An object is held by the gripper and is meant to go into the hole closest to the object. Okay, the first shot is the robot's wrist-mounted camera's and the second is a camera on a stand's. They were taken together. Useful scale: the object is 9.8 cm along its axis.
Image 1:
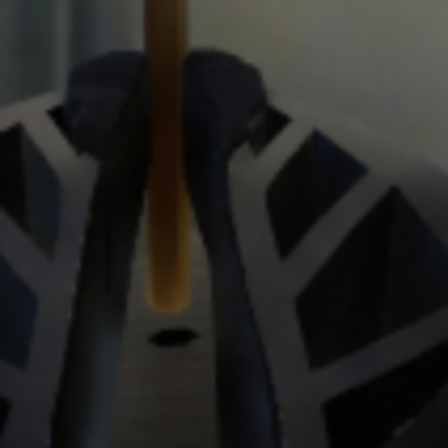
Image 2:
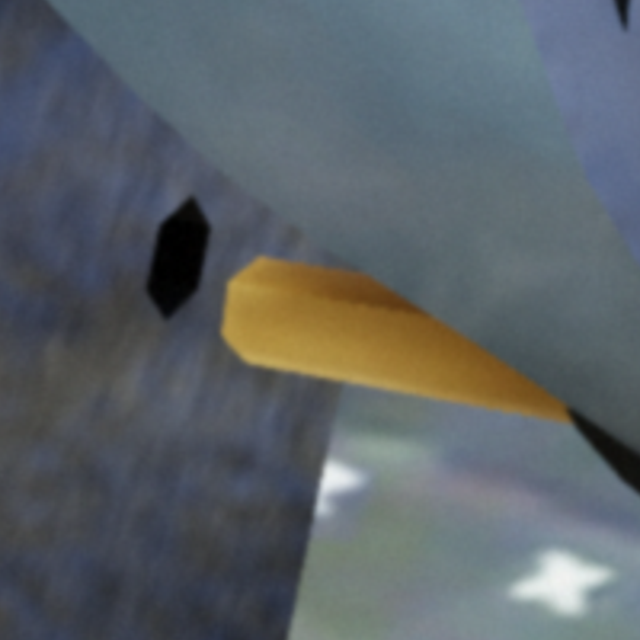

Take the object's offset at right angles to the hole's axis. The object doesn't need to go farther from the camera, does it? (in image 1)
No, it doesn't.
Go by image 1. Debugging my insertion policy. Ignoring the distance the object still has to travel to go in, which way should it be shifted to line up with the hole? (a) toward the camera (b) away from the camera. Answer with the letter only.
a
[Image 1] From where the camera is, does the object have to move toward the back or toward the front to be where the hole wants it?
front
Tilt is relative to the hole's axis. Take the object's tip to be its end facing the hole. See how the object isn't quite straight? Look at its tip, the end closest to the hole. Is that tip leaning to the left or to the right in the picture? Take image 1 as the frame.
Left
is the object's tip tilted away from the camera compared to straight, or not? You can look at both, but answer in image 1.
yes
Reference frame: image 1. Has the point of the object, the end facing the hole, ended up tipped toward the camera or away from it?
Away from it
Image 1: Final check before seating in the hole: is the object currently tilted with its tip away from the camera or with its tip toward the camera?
It is tilted with its tip 11° away from the camera.
